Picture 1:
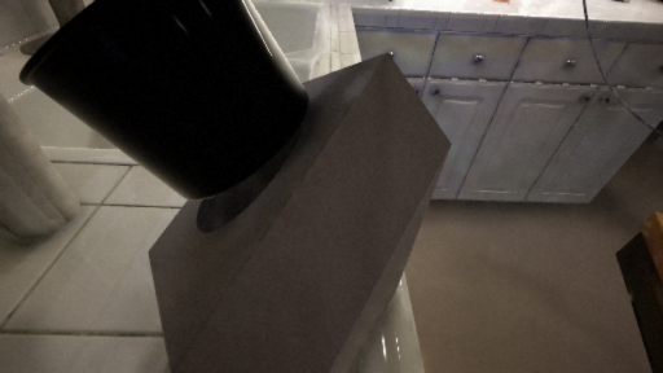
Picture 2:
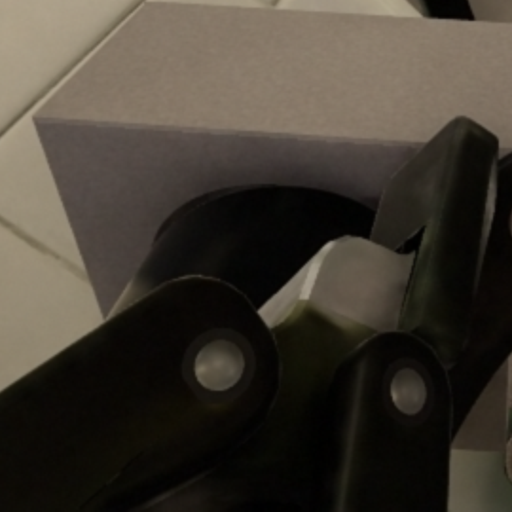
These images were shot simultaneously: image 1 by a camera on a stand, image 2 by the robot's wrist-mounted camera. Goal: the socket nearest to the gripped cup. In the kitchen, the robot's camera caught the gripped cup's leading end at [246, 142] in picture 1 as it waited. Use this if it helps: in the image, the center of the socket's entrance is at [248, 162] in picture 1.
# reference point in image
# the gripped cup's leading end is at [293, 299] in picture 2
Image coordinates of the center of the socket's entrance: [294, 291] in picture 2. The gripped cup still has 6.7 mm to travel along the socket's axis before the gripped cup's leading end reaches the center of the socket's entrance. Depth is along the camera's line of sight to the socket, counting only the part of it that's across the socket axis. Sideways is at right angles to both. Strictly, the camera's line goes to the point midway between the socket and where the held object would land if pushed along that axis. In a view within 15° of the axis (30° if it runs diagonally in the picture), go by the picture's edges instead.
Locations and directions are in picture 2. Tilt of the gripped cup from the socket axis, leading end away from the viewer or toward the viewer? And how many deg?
Away, 9.8 degrees
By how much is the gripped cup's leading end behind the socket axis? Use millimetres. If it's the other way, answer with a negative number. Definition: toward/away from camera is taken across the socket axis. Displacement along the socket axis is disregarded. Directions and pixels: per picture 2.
-6.5
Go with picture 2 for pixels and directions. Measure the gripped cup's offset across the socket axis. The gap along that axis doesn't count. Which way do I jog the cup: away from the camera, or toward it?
away
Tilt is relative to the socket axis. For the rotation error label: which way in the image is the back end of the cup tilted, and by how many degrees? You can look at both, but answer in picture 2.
Right, 3.4°
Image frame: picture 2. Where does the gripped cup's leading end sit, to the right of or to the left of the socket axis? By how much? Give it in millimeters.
Right, 0.4 mm
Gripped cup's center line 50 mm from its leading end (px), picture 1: [153, 39]
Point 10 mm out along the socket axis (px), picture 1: [230, 148]
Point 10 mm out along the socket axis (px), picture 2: [280, 326]
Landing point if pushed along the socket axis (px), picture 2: [302, 276]
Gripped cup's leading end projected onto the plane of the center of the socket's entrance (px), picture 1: [257, 152]
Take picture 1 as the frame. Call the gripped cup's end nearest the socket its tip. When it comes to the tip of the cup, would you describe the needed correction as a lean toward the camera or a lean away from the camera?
Toward
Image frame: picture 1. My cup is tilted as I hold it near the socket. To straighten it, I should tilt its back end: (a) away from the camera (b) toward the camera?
a
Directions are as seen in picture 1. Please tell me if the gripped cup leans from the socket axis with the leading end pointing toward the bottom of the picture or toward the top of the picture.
Down
